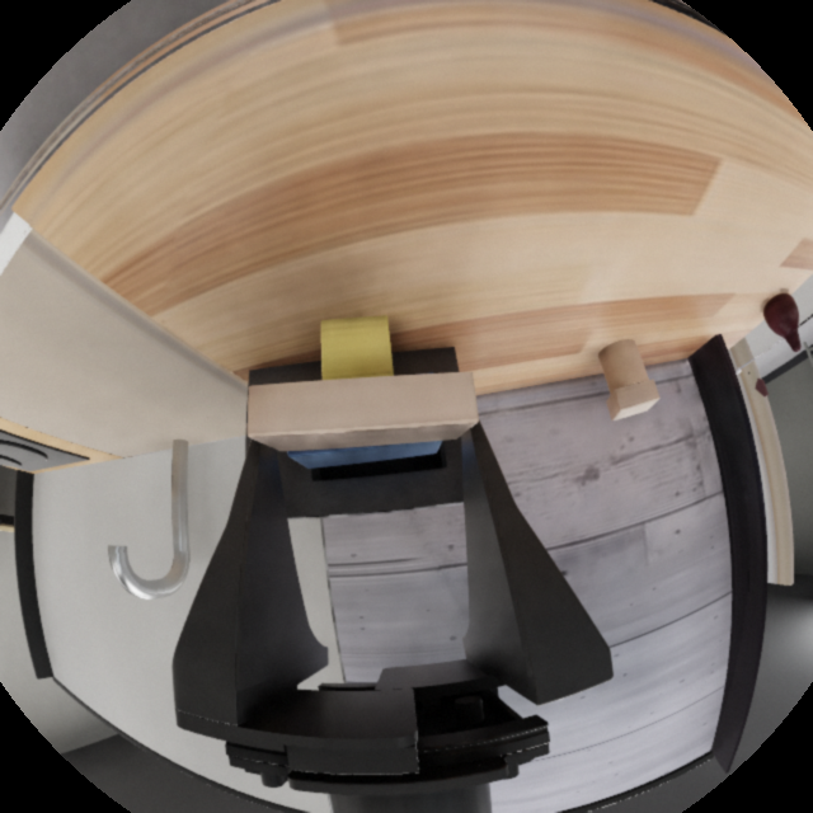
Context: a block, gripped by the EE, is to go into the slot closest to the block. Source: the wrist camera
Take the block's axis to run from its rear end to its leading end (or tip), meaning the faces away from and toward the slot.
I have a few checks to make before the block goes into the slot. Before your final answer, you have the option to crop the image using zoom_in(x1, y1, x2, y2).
zoom_in(250, 320, 510, 580)
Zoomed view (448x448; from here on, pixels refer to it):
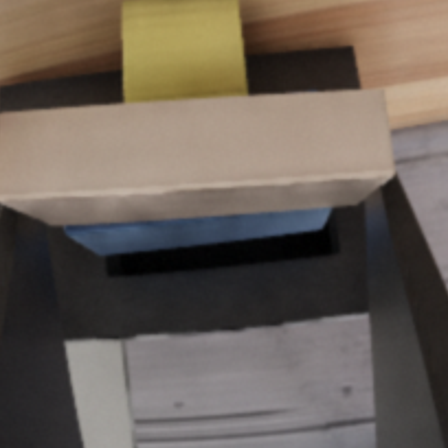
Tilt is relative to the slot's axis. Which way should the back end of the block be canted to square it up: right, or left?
It should be canted left.
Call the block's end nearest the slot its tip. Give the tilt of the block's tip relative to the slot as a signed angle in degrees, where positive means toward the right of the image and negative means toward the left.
-3°
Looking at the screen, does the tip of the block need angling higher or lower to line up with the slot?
Lower
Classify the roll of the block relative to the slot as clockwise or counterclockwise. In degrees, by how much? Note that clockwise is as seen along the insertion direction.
clockwise, 1°
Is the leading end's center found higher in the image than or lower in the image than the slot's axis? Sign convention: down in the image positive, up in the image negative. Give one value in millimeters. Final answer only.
-3.3
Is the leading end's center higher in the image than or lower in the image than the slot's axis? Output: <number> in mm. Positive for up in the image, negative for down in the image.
3.3
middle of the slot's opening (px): (219, 238)
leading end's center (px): (200, 181)
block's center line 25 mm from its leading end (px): (190, 149)
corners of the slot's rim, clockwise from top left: (103, 220), (332, 197), (340, 254), (106, 277)
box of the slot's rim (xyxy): [103, 197, 340, 277]
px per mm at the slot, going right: 3.9
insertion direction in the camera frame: [0.00, 0.33, 0.94]
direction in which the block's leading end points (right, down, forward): [-0.06, 0.25, 0.97]
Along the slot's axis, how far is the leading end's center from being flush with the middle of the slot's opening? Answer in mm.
Hard to tell from nearly end-on: about 38 to 54 mm. A look from the side would settle it.
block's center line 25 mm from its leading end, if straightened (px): (181, 135)
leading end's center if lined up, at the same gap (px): (200, 198)
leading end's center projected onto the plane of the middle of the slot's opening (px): (219, 225)
